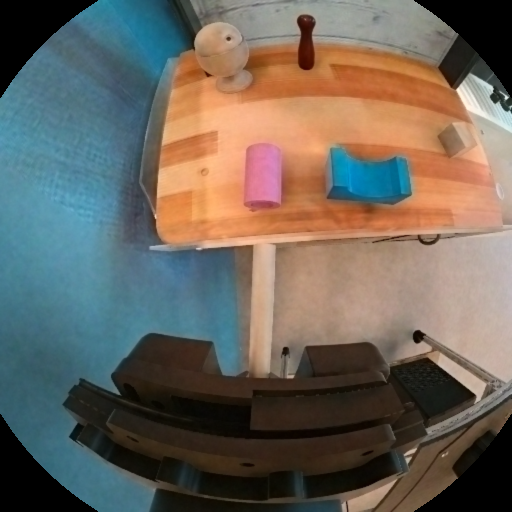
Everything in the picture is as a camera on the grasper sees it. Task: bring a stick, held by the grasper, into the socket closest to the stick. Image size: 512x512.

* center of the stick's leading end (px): [264, 244]
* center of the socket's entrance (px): [262, 205]
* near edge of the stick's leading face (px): [264, 243]
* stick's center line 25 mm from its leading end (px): [263, 281]
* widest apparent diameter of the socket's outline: 23 px
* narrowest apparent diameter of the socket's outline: 6 px
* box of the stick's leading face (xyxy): [253, 243, 275, 246]
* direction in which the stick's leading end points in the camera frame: [0.04, -1.00, 0.08]
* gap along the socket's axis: 27.6 mm
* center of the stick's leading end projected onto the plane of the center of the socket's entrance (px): [265, 205]
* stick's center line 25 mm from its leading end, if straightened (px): [263, 281]

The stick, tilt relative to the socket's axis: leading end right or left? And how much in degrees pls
0.4 degrees right

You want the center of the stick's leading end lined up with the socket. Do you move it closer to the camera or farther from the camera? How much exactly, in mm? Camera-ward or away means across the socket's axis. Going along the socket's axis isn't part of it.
Can't tell exactly from this view: somewhere between 3.0 mm closer and 9.0 mm farther. A closer look or another angle would help.

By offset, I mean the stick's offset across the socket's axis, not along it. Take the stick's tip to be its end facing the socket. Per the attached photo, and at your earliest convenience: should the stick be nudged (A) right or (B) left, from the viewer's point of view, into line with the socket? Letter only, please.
B

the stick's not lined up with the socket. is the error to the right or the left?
to the right

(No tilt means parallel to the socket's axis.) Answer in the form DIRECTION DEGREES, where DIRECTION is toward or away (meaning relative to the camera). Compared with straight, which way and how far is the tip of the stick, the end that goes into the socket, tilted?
away 4.5

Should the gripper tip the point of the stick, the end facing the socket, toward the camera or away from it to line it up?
Toward the camera
